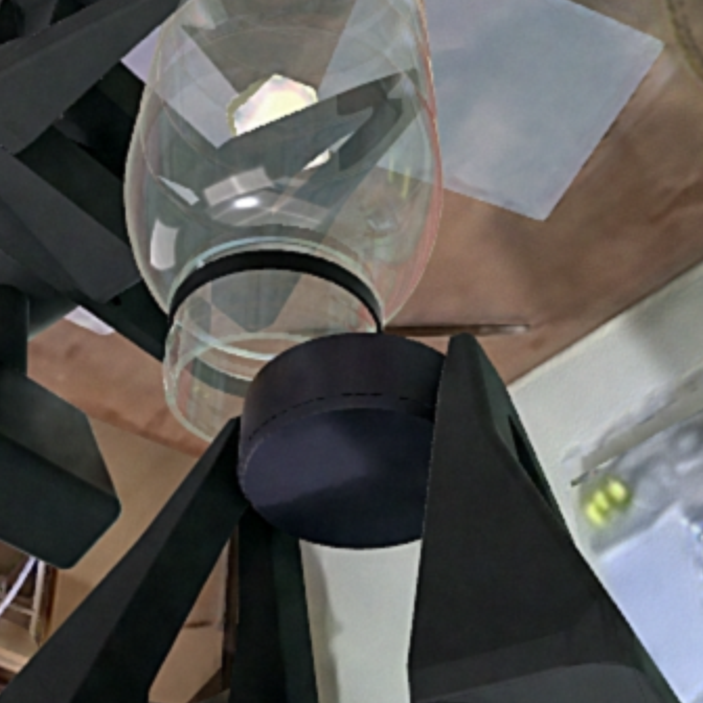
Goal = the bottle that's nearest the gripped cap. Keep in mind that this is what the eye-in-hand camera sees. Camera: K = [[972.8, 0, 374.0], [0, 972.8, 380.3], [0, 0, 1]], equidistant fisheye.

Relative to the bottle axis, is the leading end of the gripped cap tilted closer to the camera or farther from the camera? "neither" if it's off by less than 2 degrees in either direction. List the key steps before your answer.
Leading end at (360, 417)
10 mm back along its center line: (361, 465)
If it were straight, that would be at (361, 469)
The difference has a component of 4.1 px closer to the camera
At about 3.29 px/mm, that's 4.1 / 3.29 = 1.2 mm
Its rear end leans asin(1.2 / 10) = 7° that way, so its leading end points farther from the camera
=> Farther

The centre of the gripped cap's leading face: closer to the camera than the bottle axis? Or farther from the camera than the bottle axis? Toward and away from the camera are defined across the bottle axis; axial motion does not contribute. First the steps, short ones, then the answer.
Leading end at (360, 417), bottle at (271, 400)
Gap along the axis ≈ 6.2 mm
Pushed straight on, it lands at (360, 386)
Its miss has a component of 16.3 px closer to the camera
Scale that way ≈ 3.43 px/mm
Offset = 16.3 / 3.43 = 4.8 mm
=> Closer

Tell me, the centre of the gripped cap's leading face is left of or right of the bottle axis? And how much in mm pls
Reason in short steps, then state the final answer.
Leading end at (360, 417), bottle at (271, 400)
Gap along the axis ≈ 6.2 mm
Pushed straight on, it lands at (360, 386)
Its miss has a component of 89.4 px right
Scale that way ≈ 5.93 px/mm
Offset = 89.4 / 5.93 = 15.1 mm
=> Right, 15.1 mm

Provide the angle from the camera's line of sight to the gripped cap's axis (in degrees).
49 degrees

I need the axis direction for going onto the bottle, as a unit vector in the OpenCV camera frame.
[-0.01, -0.81, 0.59]

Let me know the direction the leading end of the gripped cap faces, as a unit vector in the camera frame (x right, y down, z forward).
[-0.02, -0.73, 0.68]
